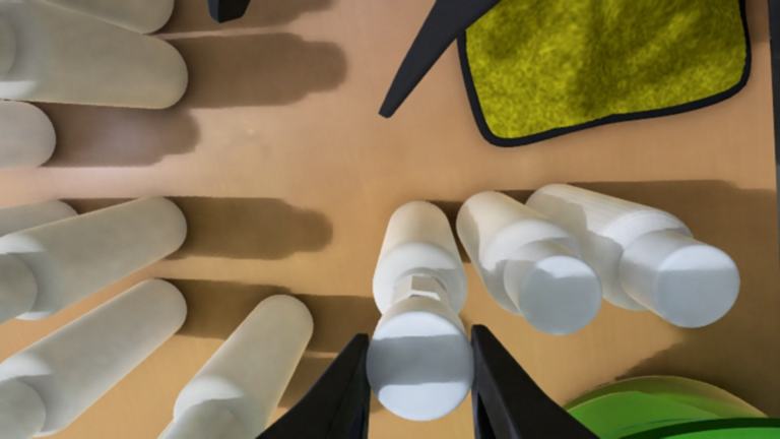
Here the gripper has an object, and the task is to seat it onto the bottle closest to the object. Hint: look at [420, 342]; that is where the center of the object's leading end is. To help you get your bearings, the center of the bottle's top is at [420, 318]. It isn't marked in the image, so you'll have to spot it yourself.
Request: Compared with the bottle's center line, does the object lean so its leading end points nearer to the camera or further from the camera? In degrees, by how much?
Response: 13° further

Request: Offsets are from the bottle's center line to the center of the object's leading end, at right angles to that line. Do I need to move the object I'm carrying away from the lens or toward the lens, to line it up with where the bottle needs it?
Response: I need to move it away from the lens.
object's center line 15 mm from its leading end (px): [420, 357]
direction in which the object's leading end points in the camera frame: [0.07, 0.03, 1.00]
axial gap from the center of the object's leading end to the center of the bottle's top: 23 mm
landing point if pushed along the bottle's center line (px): [419, 310]
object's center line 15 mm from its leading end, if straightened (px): [420, 371]
